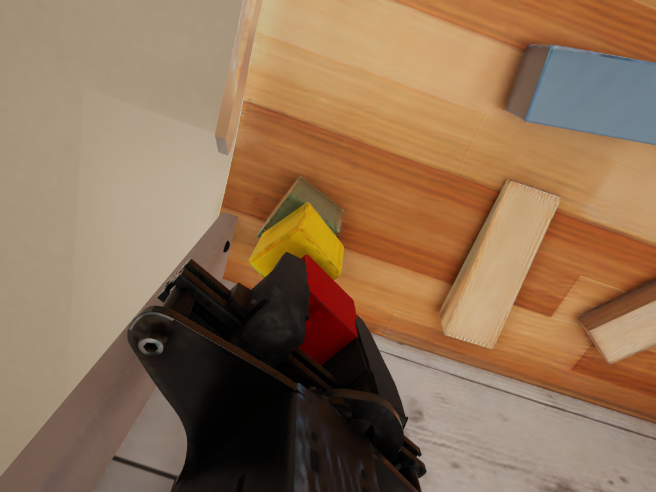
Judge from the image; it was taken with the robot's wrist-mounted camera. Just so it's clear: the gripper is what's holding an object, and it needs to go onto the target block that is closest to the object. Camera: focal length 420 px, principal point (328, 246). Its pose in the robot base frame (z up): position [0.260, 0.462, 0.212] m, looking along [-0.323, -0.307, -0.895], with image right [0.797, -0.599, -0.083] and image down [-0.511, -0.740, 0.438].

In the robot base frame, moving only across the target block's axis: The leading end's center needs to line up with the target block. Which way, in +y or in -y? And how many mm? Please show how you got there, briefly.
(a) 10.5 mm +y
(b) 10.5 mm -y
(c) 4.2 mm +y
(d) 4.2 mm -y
Move right ≈ -7.7 mm, along [0.62, -0.79, 0.00]
Move away from the camera ≈ -7.2 mm, along [-0.79, -0.62, 0.00]
y: -7.7 × -0.79 + -7.2 × -0.62 = 10.5 mm
Answer: a
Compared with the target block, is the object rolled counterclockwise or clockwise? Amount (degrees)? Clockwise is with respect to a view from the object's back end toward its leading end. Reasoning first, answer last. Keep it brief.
Across its leading end, its midline runs from (281, 317) to (330, 277)
Matched to the target block, that would run from (279, 315) to (332, 279)
So it's rolled about 5° counterclockwise
Answer: Counterclockwise, 5°
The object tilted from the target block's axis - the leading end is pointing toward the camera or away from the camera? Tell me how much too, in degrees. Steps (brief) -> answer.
If it were straight, the object would be seen about 34° from end-on
It's seen about 30° from end-on
Its back end leans 34 - 30 = 4° toward the camera, so its leading end points away from the camera
Answer: Away, 4°
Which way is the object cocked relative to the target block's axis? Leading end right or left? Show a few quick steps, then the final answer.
Leading end at (305, 297)
10 mm back along its center line: (305, 310)
If it were straight, that would be at (302, 311)
The difference has a component of 2.4 px right
At about 2.54 px/mm, that's 2.4 / 2.54 = 0.9 mm
Its back end leans asin(0.9 / 10) = 5° that way, so its leading end points left
Answer: Left
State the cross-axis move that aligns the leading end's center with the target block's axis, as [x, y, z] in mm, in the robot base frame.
[0.9, 10.5, 0.0]
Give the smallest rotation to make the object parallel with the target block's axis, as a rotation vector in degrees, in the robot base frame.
[-1, -7, 0]
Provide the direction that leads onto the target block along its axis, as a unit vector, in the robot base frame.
[0.00, 0.00, -1.00]
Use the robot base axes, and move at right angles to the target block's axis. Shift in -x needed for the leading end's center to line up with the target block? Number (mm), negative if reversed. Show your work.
Move right ≈ -7.7 mm, along [0.62, -0.79, 0.00]
Move away from the camera ≈ -7.2 mm, along [-0.79, -0.62, 0.00]
x: -7.7 × 0.62 + -7.2 × -0.79 = 0.9 mm
Answer: -0.9
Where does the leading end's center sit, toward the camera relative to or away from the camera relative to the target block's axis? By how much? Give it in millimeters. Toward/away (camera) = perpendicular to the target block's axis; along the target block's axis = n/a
Away, 7.2 mm
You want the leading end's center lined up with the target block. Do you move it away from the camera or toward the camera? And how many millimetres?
Toward, 7.2 mm
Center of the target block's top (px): (294, 269)
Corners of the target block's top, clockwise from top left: (246, 261), (299, 225), (342, 276), (289, 308)
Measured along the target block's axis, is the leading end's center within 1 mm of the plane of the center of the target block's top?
No
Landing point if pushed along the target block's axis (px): (307, 287)
